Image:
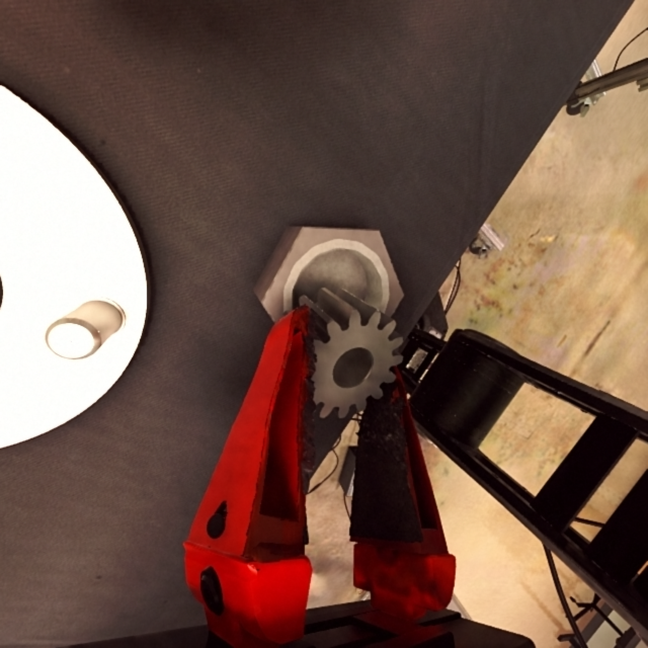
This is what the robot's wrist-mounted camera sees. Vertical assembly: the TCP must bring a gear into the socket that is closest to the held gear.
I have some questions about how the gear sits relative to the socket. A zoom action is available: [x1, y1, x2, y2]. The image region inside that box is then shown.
[200, 190, 460, 450]
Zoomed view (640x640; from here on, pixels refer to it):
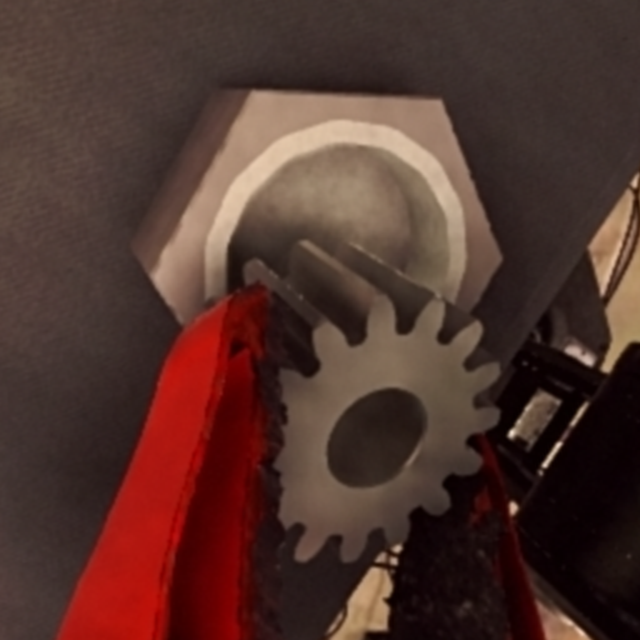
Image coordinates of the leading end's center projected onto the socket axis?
[367, 281]
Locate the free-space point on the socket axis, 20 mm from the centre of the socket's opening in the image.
[395, 297]
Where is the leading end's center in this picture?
[303, 361]
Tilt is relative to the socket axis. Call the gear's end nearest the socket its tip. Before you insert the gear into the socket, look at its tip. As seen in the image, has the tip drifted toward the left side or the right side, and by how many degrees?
The left side, 4 degrees
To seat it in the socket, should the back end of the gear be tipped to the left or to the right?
left
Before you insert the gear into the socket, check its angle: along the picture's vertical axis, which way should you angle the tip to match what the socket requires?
Down
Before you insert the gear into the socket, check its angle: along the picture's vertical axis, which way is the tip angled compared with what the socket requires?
Up
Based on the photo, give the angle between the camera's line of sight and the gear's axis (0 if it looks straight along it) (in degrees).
36
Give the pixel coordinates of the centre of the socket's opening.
[343, 267]
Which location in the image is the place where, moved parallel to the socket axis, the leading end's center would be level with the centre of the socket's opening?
[284, 342]
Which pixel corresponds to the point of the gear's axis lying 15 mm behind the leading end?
[344, 404]
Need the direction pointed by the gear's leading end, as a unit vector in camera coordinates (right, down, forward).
[-0.41, -0.39, 0.83]
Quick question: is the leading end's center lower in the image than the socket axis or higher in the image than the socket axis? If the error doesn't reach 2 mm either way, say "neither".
lower
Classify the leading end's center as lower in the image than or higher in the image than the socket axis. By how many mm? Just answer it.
12.7 mm lower
